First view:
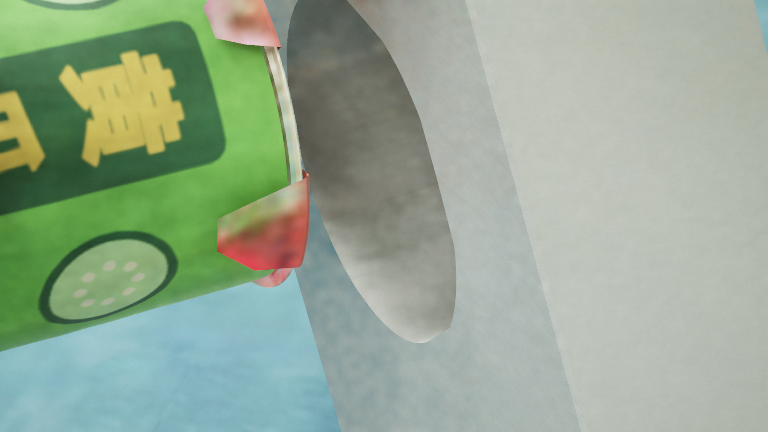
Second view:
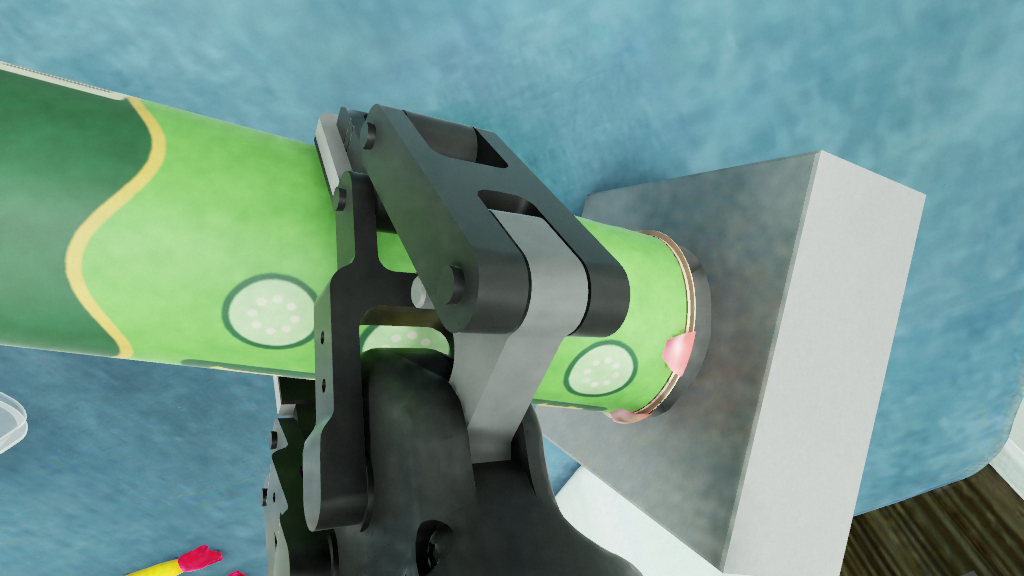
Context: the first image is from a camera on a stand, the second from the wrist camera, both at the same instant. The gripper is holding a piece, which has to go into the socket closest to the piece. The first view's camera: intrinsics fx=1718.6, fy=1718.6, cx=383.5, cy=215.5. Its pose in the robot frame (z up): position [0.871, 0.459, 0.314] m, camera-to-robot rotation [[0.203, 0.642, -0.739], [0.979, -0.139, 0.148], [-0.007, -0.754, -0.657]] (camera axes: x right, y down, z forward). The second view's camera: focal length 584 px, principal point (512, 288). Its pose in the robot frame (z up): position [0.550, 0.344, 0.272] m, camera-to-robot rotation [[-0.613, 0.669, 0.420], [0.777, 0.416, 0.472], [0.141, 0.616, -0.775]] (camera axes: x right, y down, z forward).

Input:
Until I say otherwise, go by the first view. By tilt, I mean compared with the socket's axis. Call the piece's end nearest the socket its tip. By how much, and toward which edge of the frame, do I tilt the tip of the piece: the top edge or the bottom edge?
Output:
3° toward the top edge

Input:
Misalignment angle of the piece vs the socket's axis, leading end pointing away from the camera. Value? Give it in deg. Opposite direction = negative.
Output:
3

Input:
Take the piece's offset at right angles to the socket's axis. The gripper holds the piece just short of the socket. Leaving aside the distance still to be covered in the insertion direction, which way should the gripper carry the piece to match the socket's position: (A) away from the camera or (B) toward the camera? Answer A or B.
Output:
A

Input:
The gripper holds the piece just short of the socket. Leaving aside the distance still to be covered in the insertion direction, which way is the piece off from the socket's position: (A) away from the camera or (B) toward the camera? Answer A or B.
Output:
B
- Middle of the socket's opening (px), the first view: (365, 169)
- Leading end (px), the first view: (230, 105)
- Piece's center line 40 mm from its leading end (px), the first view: (15, 156)
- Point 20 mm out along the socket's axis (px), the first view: (267, 200)
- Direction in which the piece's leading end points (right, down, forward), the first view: [0.89, -0.24, 0.39]
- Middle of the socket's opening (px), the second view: (650, 330)
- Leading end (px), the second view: (628, 326)
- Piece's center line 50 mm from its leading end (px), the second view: (502, 302)
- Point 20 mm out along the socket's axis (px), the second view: (607, 320)
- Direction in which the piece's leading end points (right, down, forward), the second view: [0.90, 0.18, 0.40]
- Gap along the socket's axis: 22 mm
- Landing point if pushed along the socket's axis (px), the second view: (678, 338)
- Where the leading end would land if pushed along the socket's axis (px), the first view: (338, 72)
